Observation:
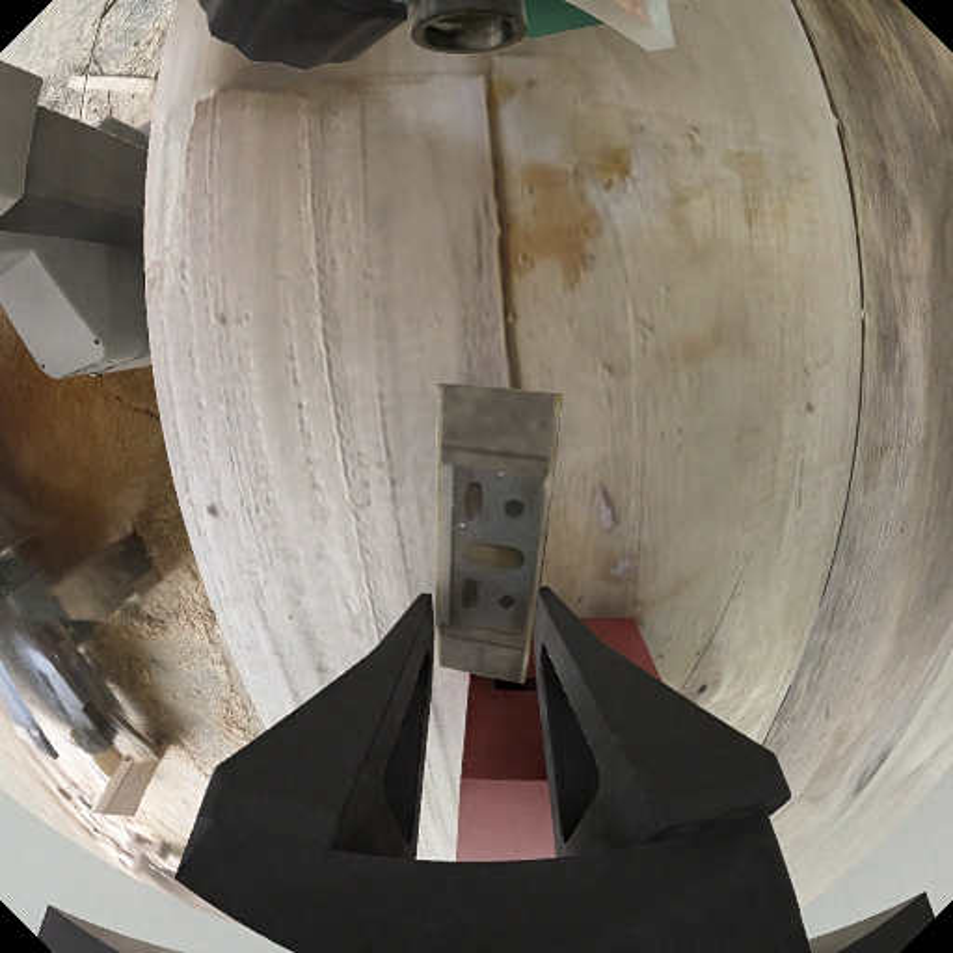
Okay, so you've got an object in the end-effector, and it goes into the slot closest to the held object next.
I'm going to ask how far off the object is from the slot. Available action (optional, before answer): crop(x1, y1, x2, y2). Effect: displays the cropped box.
crop(230, 310, 660, 740)
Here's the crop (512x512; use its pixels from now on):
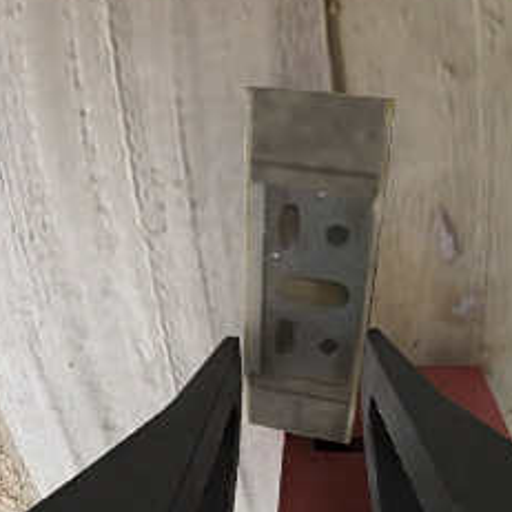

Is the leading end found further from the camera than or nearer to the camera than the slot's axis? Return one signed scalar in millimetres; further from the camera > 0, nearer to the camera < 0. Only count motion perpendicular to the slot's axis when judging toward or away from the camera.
0.7

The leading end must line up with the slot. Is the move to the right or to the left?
right

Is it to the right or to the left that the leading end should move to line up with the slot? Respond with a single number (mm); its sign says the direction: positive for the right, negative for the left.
19.3

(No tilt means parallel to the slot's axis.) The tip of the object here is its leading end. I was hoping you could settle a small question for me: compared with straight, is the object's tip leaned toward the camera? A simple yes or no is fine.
No

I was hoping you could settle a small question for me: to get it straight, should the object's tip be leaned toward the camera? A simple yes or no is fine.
Yes

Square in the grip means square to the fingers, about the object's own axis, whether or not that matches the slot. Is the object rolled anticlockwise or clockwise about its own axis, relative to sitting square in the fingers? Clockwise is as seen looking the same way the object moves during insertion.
clockwise

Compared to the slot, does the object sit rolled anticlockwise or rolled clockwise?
clockwise

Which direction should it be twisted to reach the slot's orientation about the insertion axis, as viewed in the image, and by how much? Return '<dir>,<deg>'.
counterclockwise,11.5

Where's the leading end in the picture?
[297, 430]

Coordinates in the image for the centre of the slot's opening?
[373, 445]

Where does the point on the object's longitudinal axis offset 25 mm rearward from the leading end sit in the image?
[303, 353]

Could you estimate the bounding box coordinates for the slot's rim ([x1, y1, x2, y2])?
[314, 435, 433, 453]

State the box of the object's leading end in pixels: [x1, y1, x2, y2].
[243, 414, 351, 444]

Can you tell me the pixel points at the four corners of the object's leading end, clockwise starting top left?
[247, 414], [351, 435], [349, 444], [243, 422]

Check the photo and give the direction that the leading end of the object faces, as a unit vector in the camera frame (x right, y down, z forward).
[-0.05, 0.93, 0.36]

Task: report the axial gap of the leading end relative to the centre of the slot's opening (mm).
1.4

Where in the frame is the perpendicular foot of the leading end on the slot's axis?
[374, 441]

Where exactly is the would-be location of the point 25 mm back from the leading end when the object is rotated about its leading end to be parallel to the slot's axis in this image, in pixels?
[303, 349]

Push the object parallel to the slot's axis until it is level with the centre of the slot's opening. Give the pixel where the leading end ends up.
[297, 434]
